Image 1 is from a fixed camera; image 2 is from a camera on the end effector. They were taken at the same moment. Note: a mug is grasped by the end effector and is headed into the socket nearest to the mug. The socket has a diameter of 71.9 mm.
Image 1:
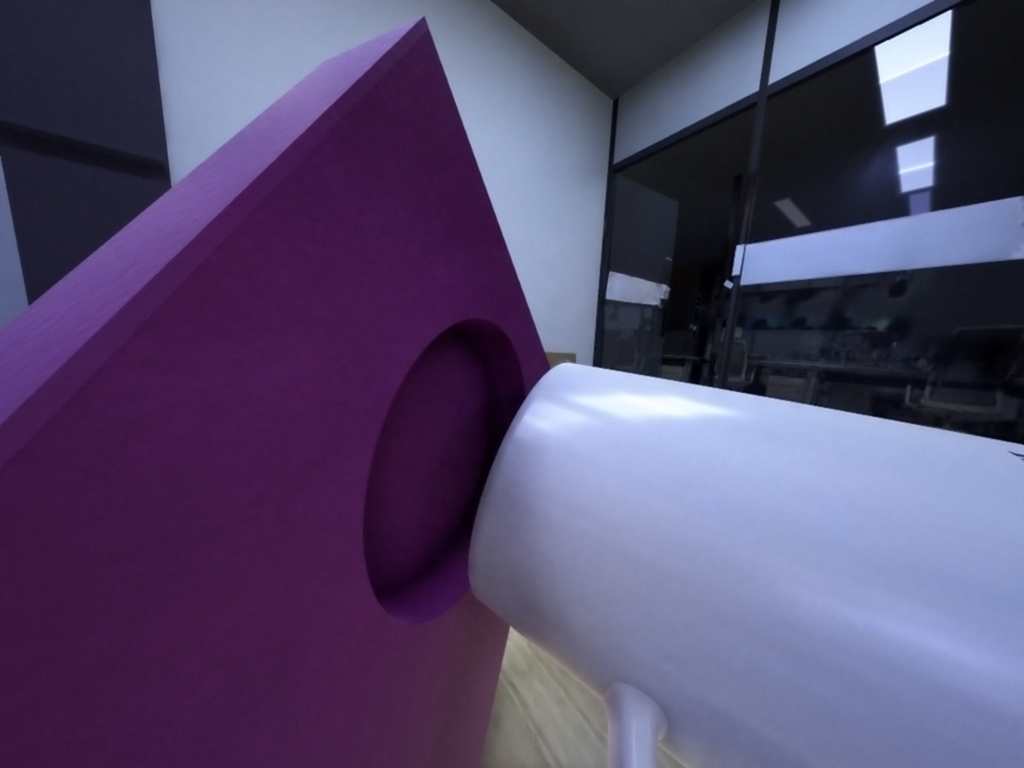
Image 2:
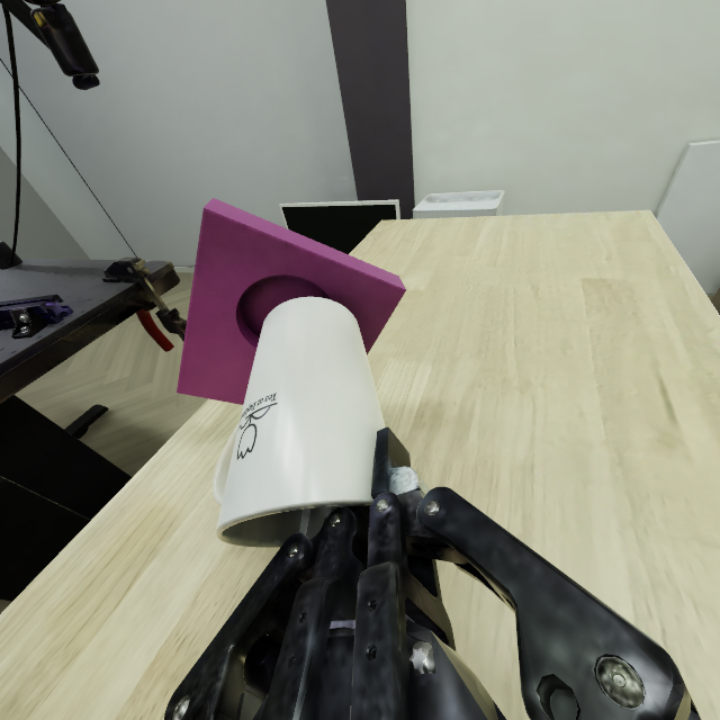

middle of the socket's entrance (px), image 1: [478, 458]
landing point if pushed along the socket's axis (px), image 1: [502, 463]
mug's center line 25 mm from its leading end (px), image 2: [312, 358]

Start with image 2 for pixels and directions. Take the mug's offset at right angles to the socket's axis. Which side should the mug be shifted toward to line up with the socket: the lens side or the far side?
the lens side

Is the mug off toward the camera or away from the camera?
away from the camera

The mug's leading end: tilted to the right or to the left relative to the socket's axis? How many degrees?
right, 1°

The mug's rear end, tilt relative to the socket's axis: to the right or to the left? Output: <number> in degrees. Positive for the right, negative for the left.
-1
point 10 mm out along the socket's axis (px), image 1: [513, 465]
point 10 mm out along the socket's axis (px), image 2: [287, 328]
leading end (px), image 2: [312, 331]
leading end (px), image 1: [531, 469]

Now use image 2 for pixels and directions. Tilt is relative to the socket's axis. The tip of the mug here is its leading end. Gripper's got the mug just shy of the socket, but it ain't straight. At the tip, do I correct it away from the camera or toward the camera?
Away

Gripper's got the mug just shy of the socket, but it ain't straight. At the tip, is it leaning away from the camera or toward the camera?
Toward
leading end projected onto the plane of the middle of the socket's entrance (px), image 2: [312, 324]
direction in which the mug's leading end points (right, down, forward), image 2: [-0.10, -0.78, 0.62]
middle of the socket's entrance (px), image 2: [288, 321]
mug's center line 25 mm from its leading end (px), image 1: [614, 506]

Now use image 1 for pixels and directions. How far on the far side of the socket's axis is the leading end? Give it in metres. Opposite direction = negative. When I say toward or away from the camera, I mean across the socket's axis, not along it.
0.0179

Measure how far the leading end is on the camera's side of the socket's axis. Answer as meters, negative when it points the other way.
-0.0179
